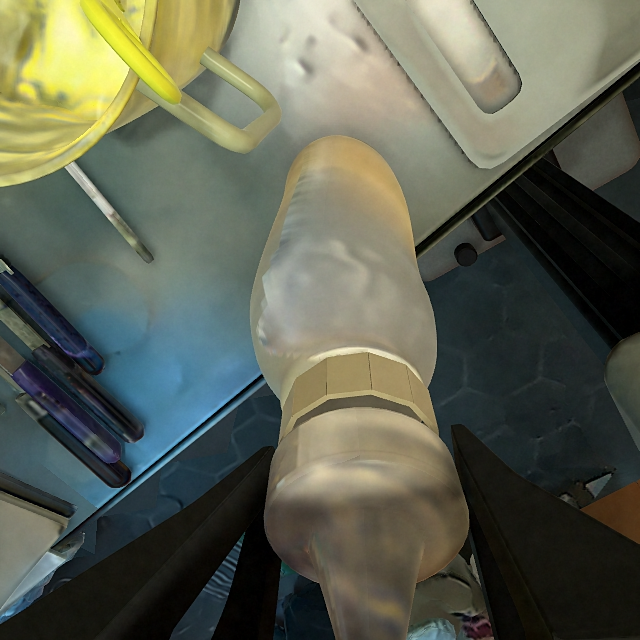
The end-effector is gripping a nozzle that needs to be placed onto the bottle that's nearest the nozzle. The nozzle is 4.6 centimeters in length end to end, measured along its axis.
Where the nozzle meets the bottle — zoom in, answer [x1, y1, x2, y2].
[190, 290, 540, 640]
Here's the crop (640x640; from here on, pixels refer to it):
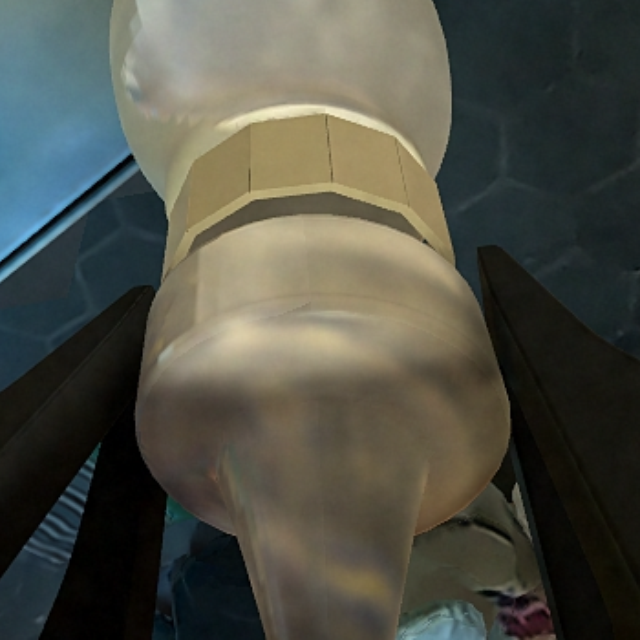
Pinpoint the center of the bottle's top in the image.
x=310, y=299
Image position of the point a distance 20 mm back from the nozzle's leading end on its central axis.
x=310, y=470
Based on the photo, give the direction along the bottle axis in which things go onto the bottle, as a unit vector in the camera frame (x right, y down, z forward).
[0.02, -0.52, 0.86]
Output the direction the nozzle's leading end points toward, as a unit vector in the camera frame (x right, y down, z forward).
[0.08, -0.51, 0.86]
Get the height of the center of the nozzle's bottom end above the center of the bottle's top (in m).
0.0024
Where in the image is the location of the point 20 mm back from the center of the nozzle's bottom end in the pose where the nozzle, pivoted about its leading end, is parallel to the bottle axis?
x=321, y=471
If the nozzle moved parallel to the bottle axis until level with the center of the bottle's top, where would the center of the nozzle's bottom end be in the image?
x=312, y=320
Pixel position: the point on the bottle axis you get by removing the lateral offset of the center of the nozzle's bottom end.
x=310, y=312
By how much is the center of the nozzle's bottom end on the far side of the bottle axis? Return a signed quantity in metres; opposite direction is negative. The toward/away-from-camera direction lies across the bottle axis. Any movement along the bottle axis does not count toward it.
0.0040
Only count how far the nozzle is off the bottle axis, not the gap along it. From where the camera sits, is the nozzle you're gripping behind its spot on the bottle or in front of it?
Behind
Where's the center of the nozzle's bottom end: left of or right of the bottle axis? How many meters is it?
0.0001 m right
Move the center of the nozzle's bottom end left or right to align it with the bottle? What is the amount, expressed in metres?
0.0001 m left
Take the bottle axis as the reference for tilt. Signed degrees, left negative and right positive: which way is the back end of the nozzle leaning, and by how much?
-3°
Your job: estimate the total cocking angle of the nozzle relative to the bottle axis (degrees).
3
